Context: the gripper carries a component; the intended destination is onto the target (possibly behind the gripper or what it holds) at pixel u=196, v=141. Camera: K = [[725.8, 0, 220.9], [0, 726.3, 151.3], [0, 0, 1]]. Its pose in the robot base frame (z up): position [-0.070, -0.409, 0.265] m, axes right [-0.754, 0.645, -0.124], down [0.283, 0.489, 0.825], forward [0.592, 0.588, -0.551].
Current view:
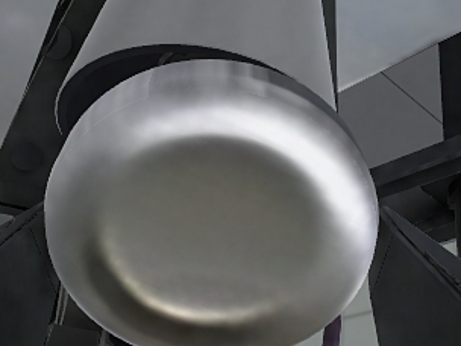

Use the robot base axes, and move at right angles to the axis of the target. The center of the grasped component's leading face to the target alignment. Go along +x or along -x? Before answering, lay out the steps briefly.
Move right ≈ -5.5 mm, along [-0.69, 0.73, 0.00]
Move to the far side ≈ 0.8 mm, along [0.73, 0.69, 0.00]
x: -5.5 × -0.69 + 0.8 × 0.73 = 4.4 mm
Answer: +x
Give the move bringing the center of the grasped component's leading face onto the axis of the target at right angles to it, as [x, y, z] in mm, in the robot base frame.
[4.4, -3.5, 0.0]
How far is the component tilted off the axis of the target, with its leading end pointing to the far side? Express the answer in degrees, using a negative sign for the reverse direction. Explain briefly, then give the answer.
If it were straight, the component would be seen about 61° from end-on
It's seen about 33° from end-on
Its rear end leans 61 - 33 = 28° to the near side, so its leading end points to the far side
Answer: 28
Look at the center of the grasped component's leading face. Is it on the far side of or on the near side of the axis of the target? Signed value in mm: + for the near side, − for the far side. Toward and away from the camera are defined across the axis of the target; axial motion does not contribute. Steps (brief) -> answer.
Leading end at [212, 207], target at [196, 141]
Gap along the axis ≈ 16.1 mm
Pushed straight on, it lands at [221, 143]
Its miss has a component of 2.1 px to the near side
Scale that way ≈ 2.58 px/mm
Offset = 2.1 / 2.58 = 0.8 mm
Answer: 0.8
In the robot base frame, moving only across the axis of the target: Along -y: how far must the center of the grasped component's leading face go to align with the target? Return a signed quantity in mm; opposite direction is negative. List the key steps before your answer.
Move right ≈ -5.5 mm, along [-0.69, 0.73, 0.00]
Move to the far side ≈ 0.8 mm, along [0.73, 0.69, 0.00]
y: -5.5 × 0.73 + 0.8 × 0.69 = -3.5 mm
Answer: 3.5
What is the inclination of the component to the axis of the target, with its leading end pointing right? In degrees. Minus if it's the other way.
-2
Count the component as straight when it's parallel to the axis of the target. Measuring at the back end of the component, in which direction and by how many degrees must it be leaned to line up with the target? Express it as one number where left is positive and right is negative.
+2°
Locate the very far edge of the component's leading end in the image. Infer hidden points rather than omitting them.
[194, 327]
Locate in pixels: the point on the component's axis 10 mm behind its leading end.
[210, 235]
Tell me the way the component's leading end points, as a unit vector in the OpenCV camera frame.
[0.02, -0.47, 0.88]
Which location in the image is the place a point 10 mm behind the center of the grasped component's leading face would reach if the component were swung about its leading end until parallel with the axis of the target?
[205, 251]
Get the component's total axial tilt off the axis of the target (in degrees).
28°
